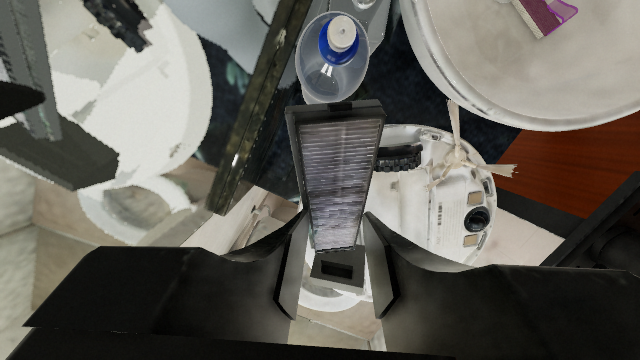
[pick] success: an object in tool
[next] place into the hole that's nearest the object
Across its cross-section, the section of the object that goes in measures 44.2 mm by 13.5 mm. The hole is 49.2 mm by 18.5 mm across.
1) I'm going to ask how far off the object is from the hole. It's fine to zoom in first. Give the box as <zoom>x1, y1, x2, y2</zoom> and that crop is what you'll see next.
<zoom>240, 110, 480, 350</zoom>
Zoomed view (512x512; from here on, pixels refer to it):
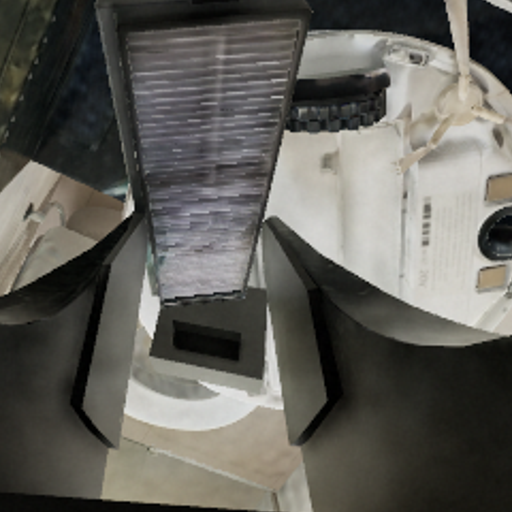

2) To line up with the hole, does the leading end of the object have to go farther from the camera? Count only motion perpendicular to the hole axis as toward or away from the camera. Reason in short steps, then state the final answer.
Leading end at x=196, y=291, hole at x=204, y=339
Gap along the axis ≈ 103.2 mm
Pushed straight in, it lands at x=204, y=355
Its miss has a component of 15.8 px closer to the camera
Scale that way ≈ 1.57 px/mm
Offset = 15.8 / 1.57 = 10.1 mm
Answer: Yes

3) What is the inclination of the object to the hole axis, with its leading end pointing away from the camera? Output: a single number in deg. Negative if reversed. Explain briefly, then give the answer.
Leading end at x=196, y=291
50 mm back along its center line: x=197, y=239
If it were straight, that would be at x=189, y=239
The difference has a component of 0.9 px closer to the camera
At about 2.25 px/mm, that's 0.9 / 2.25 = 0.4 mm
Its rear end leans asin(0.4 / 50) = 0° that way
Answer: 0

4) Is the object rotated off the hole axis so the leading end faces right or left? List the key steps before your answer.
Leading end at x=196, y=291
50 mm back along its center line: x=197, y=239
If it were straight, that would be at x=189, y=239
The difference has a component of 7.5 px right
At about 2.54 px/mm, that's 7.5 / 2.54 = 3.0 mm
Its rear end leans asin(3.0 / 50) = 3° that way, so its leading end points left
Answer: Left

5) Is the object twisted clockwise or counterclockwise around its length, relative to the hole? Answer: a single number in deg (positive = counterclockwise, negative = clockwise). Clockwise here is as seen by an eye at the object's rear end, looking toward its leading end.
18

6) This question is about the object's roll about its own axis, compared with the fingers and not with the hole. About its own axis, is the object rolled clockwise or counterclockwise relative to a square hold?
Counterclockwise
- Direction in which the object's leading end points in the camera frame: [0.04, 0.67, 0.74]
